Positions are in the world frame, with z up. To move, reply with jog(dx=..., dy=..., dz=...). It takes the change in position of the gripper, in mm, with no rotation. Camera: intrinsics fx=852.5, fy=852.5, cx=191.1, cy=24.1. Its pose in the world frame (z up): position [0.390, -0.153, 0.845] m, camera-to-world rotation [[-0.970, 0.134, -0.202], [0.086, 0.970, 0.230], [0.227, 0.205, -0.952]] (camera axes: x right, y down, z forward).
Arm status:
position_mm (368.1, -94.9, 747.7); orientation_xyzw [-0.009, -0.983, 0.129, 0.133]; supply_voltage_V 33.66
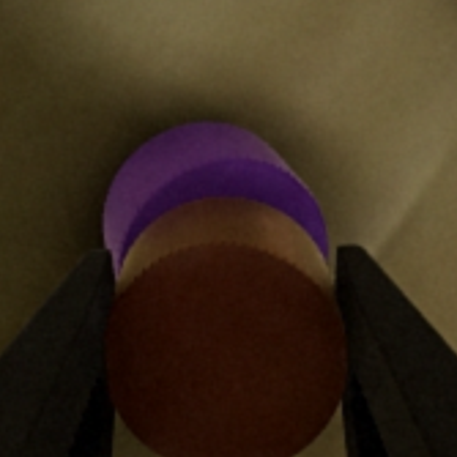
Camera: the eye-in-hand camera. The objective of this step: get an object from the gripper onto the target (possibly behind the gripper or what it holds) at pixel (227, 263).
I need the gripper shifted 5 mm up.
jog(dx=0.0, dy=0.0, dz=5.0)
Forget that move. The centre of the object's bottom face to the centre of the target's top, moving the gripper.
jog(dx=-2.1, dy=-2.1, dz=-5.7)
